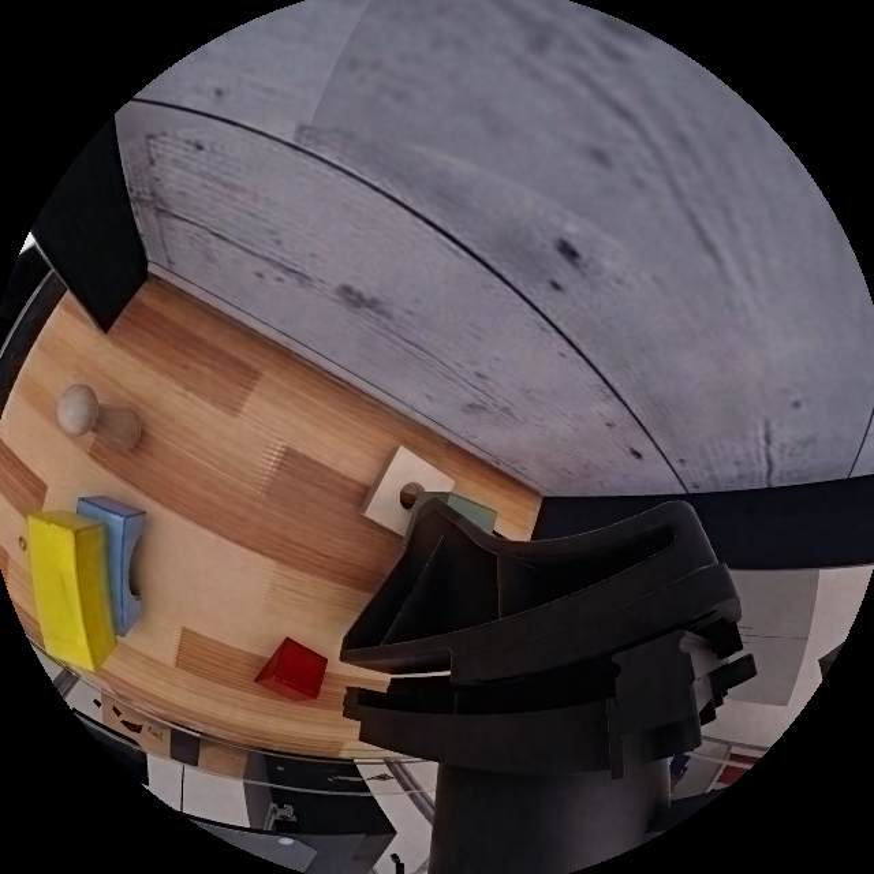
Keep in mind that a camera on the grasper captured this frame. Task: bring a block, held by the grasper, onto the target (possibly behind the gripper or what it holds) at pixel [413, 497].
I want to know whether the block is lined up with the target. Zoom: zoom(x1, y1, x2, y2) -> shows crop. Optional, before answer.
zoom(210, 360, 490, 640)
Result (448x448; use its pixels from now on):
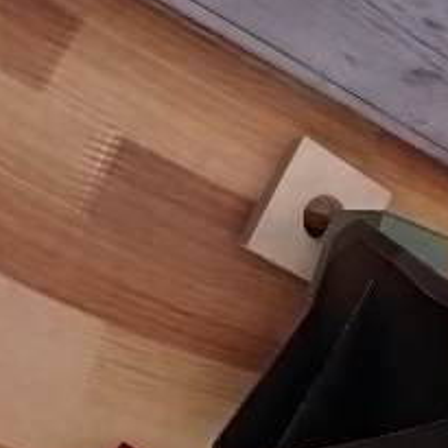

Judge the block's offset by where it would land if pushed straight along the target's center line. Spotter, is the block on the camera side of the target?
No

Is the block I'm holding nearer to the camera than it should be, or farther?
It's farther than it should be.

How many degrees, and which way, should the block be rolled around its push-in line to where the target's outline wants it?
7.8° clockwise.

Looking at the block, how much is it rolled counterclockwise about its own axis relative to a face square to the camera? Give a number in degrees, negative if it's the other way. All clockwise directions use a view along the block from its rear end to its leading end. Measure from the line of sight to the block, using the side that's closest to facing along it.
-6.4

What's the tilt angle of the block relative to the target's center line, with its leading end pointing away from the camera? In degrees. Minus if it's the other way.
0.3

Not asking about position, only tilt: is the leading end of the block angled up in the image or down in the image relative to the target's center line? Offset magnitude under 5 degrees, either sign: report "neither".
neither

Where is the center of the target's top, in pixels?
[325, 218]

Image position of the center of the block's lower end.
[357, 265]

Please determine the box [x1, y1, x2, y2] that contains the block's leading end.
[304, 208, 404, 318]

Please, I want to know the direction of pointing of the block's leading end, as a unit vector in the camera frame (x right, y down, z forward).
[-0.51, 0.14, 0.85]

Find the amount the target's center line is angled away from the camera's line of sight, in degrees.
26.5

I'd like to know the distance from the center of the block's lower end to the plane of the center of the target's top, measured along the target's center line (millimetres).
19.0

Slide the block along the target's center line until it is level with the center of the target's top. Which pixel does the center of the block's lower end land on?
[330, 259]
